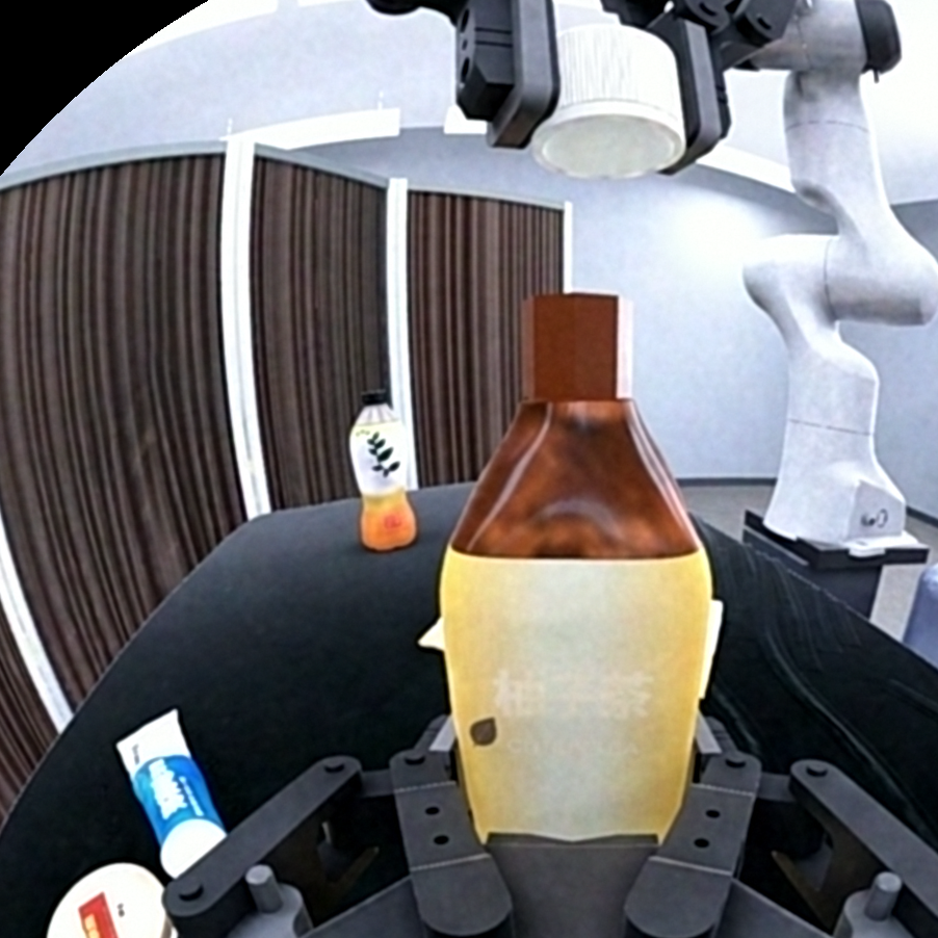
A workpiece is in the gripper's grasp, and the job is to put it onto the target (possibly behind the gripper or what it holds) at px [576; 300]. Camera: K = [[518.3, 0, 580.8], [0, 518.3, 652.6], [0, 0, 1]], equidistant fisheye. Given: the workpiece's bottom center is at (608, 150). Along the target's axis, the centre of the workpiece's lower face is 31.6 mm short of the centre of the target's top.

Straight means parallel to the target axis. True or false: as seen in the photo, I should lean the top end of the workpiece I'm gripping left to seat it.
False

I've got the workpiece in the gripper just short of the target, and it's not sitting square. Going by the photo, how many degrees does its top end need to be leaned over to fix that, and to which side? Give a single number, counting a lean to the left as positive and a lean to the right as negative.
-2°

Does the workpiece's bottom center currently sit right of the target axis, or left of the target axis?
Right

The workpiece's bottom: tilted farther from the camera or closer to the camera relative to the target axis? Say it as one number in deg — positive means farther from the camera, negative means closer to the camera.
-4

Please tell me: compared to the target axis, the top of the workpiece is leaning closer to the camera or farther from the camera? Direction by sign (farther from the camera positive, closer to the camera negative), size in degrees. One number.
4

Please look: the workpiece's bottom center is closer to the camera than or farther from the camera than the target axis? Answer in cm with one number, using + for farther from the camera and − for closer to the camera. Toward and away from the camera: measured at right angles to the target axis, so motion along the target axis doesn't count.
-1.2

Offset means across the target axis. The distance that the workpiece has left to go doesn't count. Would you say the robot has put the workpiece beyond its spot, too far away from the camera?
No
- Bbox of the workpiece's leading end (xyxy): [531, 114, 685, 179]
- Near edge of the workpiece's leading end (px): (610, 113)
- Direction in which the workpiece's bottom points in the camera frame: [0.04, 0.90, 0.44]
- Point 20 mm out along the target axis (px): (576, 216)
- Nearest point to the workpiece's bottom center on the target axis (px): (576, 171)
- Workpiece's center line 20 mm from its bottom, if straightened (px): (607, 75)
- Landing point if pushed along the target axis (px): (608, 291)
